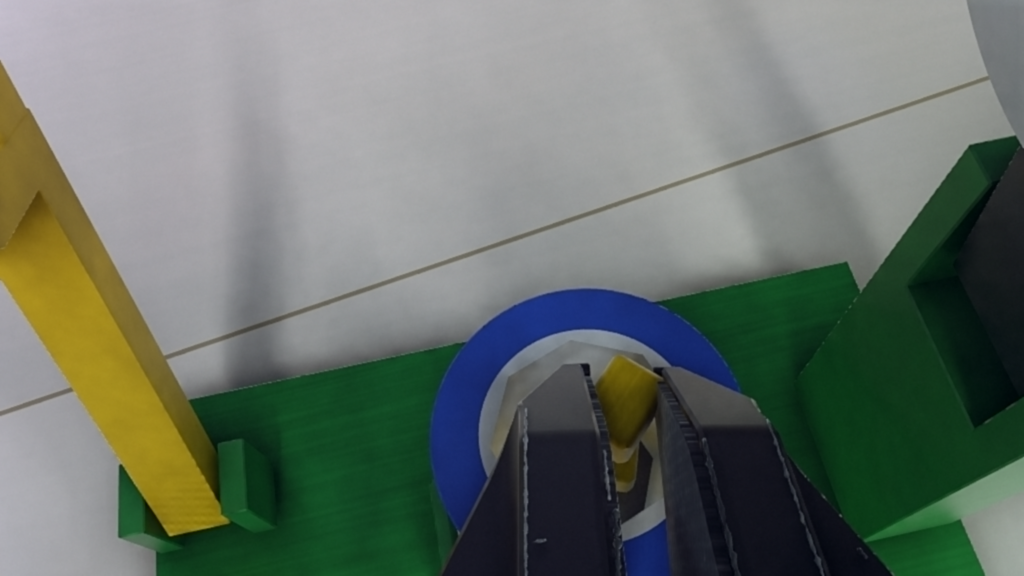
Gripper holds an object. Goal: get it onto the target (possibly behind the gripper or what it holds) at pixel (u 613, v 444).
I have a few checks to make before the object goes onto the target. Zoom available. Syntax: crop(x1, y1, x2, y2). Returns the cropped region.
crop(510, 336, 750, 576)
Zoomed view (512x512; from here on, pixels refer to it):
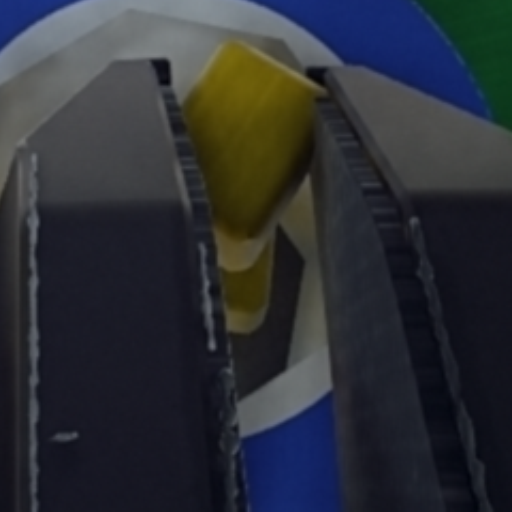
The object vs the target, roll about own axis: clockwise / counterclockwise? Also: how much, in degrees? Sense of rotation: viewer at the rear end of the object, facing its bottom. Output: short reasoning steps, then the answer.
Across its bottom, its midline runs from (176, 143) to (287, 210)
Matched to the target, that would run from (167, 167) to (295, 184)
So it's rolled about 25° clockwise
So: 25 degrees clockwise
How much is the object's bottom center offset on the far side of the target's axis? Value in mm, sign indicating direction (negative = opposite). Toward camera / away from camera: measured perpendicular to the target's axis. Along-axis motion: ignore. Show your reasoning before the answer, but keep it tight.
Bottom at (231, 176), target at (220, 232)
Gap along the axis ≈ 20.4 mm
Pushed straight on, it lands at (214, 260)
Its miss has a component of 28.8 px closer to the camera
Scale that way ≈ 13.4 px/mm
Offset = 28.8 / 13.4 = 2.1 mm
So: -2.1
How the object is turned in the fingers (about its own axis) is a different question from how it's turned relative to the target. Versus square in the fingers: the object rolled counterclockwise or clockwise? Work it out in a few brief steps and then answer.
Across its bottom, its midline runs from (176, 143) to (287, 210)
Square in the fingers, that would run from (167, 177) to (295, 174)
So it's rolled about 34° clockwise
So: clockwise
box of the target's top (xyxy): [156, 152, 282, 315]
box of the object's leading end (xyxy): [129, 74, 331, 284]
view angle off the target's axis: 16 degrees
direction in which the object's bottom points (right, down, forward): [0.05, 0.44, 0.89]
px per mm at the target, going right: 13.8
